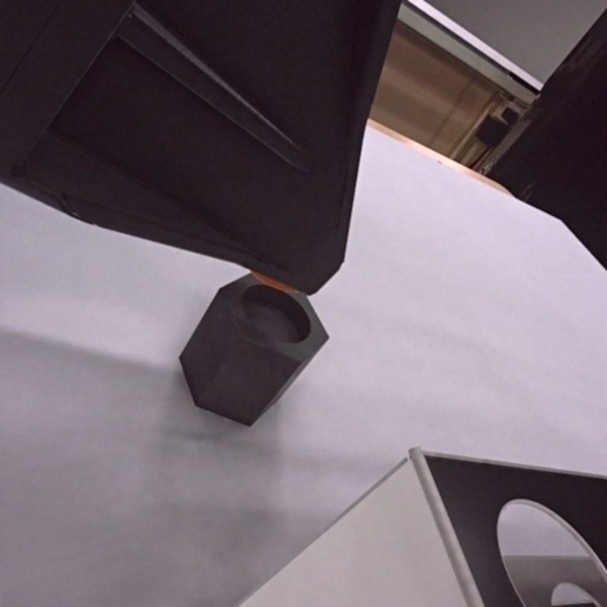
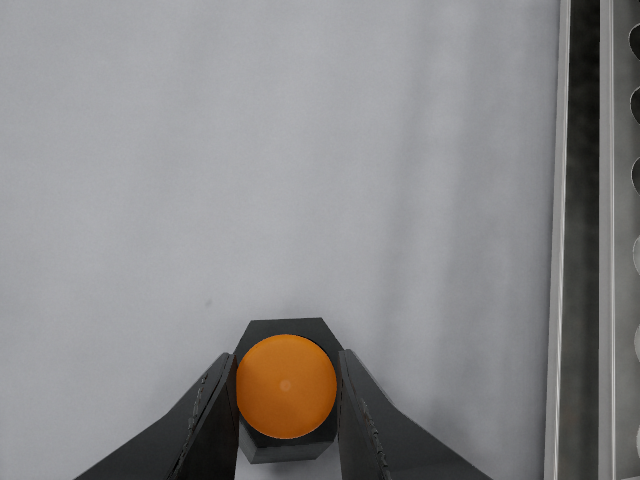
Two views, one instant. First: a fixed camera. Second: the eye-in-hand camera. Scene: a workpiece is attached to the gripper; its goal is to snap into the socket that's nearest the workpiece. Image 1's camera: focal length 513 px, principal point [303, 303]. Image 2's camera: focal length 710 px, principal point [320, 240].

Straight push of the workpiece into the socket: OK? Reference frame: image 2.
No. Swing the workpiece's rear end 8° right and 10° toward the top of the picture, pivoting on its leading end. Shift the workpiece 2.1 mm right and 5.2 mm toward the top of the picture. Then push it straight in.
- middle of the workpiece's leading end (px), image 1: [284, 268]
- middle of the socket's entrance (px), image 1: [277, 312]
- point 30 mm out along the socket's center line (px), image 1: [333, 233]
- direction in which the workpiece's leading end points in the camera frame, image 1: [-0.29, 0.78, 0.56]
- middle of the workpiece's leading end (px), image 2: [287, 387]
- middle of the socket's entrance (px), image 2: [290, 379]
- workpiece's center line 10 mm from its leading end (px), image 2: [285, 385]
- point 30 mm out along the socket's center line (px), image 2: [305, 344]
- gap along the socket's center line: 14.6 mm
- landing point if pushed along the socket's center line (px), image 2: [281, 401]
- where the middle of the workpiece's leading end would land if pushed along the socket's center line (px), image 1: [259, 305]
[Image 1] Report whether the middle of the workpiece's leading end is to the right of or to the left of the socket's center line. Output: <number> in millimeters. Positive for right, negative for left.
-5.3
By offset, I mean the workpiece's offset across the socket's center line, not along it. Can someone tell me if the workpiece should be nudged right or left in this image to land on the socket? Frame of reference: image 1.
It should be nudged right.
